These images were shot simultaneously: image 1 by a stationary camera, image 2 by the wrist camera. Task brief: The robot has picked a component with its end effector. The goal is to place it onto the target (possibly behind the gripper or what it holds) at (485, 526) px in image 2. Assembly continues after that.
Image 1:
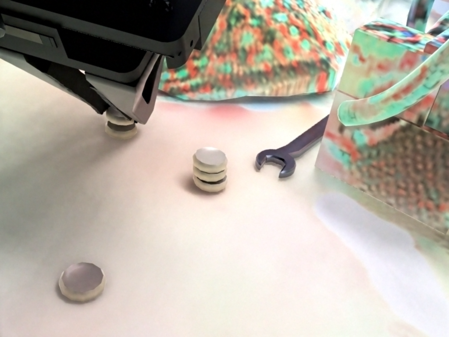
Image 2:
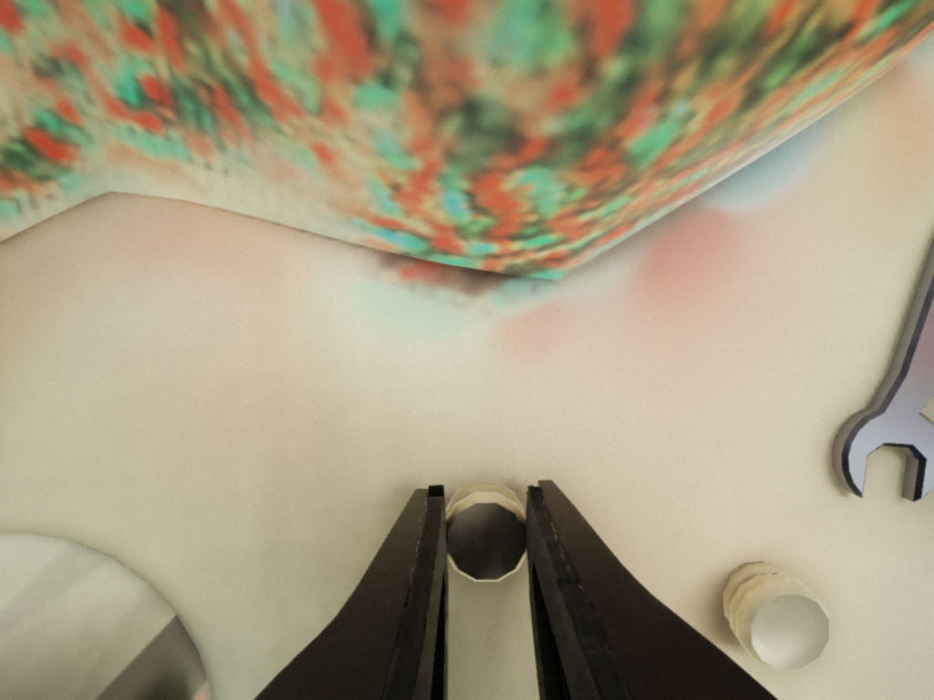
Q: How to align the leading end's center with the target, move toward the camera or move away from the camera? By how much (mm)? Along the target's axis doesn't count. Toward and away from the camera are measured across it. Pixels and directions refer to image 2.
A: away, 0.2 mm
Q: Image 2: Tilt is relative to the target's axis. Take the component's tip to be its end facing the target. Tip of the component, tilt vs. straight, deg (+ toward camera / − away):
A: -4°
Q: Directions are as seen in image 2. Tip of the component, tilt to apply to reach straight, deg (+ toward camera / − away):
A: 4°
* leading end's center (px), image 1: (121, 118)
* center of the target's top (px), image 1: (121, 124)
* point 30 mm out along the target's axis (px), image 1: (123, 70)
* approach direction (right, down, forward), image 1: [-0.14, 0.80, 0.58]
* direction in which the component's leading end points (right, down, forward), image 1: [-0.16, 0.84, 0.52]
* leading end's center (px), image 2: (485, 532)
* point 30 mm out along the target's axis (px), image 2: (493, 613)
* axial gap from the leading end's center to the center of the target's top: 3.3 mm
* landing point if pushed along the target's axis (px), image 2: (485, 525)
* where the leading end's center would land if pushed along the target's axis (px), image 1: (121, 123)
